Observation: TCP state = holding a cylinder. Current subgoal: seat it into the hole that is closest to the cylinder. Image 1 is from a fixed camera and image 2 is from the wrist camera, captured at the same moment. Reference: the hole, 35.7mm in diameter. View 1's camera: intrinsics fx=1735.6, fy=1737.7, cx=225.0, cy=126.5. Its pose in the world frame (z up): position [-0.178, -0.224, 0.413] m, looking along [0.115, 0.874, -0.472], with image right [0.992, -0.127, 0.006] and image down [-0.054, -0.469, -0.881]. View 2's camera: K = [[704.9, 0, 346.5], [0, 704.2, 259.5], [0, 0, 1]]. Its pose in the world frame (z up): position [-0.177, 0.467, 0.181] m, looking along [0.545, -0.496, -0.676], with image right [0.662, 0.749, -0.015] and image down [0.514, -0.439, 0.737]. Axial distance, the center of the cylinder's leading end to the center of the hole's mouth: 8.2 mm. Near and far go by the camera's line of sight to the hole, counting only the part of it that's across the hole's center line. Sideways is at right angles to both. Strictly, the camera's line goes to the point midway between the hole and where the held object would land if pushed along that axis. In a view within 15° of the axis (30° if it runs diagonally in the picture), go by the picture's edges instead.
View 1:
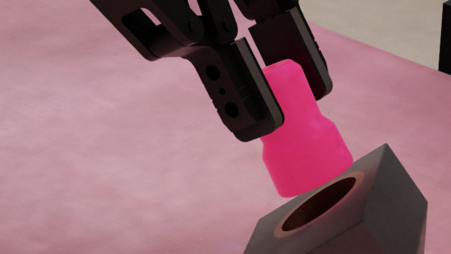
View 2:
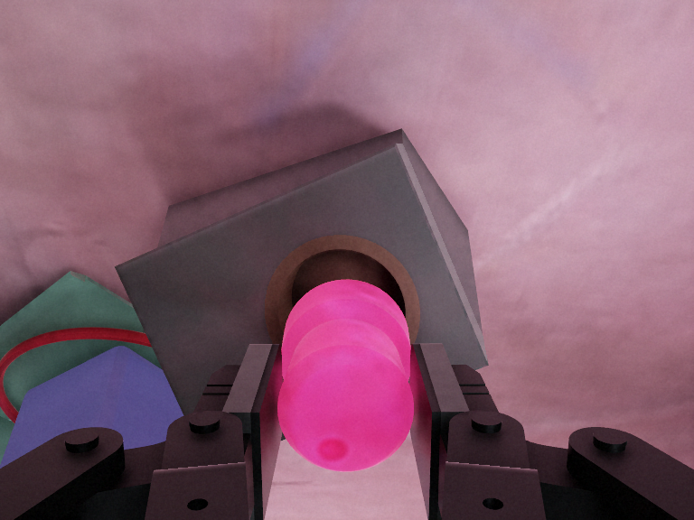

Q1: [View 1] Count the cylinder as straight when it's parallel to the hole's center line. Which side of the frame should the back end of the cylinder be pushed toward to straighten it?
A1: Left
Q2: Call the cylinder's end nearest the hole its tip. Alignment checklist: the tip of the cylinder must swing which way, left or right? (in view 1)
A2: right
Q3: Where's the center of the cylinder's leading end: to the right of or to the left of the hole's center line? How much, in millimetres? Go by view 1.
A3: right, 5 mm
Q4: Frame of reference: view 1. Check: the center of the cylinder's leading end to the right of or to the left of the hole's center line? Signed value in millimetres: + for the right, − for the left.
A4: 5
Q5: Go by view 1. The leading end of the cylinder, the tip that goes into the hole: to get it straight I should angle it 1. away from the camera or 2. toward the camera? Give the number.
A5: 1
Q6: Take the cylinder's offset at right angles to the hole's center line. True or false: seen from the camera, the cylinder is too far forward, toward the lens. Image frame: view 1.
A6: True
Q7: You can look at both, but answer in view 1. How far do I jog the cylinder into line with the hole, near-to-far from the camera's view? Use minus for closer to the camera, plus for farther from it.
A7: +1 mm
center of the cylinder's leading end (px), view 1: (317, 180)
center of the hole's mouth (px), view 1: (318, 204)
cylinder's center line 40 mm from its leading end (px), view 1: (273, 90)
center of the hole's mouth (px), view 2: (341, 312)
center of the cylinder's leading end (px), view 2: (346, 336)
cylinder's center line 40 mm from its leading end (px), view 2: (345, 401)
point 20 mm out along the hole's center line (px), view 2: (329, 331)
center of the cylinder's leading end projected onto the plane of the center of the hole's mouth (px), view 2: (350, 328)
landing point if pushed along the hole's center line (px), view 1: (329, 197)
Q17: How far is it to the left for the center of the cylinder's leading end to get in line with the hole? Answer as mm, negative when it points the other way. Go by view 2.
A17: 4
